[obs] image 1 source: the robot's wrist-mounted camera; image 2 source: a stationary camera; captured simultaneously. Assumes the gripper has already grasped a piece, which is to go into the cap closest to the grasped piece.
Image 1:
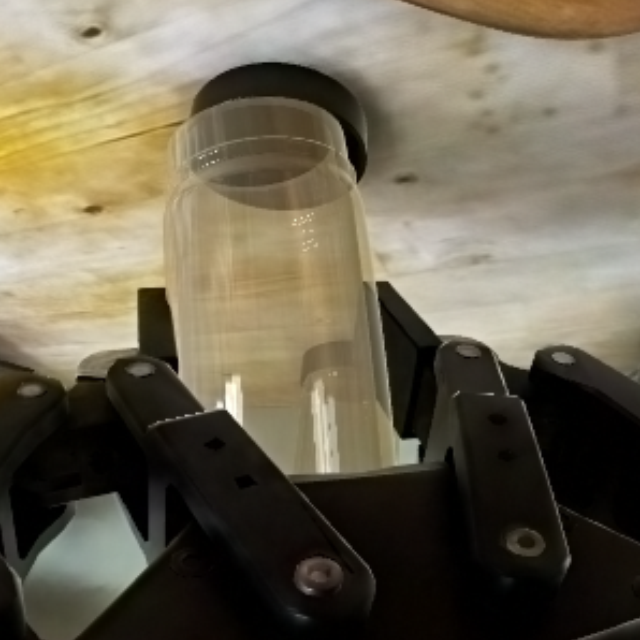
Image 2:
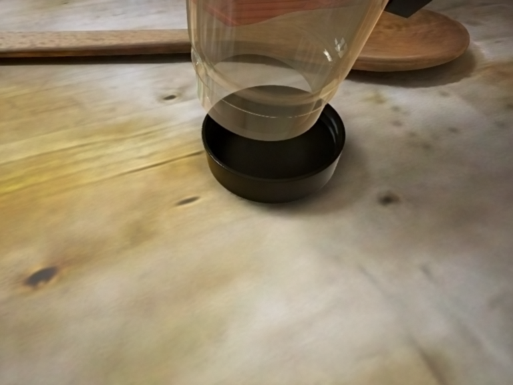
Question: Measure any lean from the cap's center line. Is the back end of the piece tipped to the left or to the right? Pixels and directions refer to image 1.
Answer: right

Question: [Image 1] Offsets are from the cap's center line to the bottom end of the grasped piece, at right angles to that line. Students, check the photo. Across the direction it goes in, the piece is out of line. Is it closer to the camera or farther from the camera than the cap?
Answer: Closer

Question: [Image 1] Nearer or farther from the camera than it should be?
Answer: nearer

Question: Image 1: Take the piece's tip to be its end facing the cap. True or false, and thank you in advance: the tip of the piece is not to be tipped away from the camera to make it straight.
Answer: False

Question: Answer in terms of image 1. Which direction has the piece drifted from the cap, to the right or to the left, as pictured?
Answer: It has drifted to the left.

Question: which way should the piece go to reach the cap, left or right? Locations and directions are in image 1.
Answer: right
